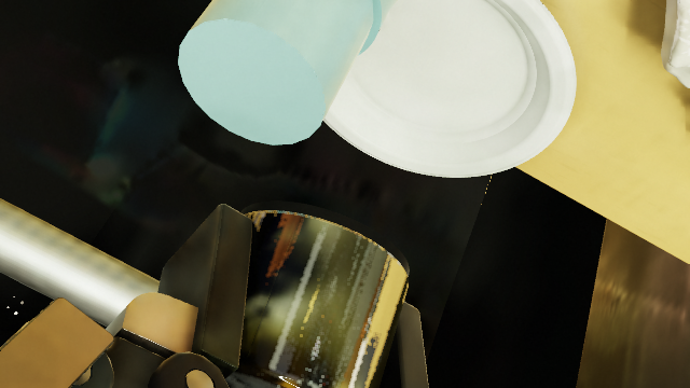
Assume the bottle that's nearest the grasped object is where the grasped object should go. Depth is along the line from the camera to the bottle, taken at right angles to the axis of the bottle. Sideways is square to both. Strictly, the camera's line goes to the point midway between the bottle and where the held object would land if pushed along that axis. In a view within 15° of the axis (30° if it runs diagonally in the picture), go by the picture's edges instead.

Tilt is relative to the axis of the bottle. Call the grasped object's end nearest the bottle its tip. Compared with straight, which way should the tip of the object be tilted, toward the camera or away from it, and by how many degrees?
Away from the camera, 9.3°
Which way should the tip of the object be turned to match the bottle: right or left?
Right
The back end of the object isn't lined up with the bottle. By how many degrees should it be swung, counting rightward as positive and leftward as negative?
-5.3°
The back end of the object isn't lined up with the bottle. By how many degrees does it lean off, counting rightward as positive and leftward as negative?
+5.3°
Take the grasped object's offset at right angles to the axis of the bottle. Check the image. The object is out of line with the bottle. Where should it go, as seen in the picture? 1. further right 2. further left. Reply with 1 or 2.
2
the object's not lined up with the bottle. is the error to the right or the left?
to the right
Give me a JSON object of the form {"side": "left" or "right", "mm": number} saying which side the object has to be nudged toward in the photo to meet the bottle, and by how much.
{"side": "left", "mm": 28}
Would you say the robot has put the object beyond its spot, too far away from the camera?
Yes
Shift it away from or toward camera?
Toward
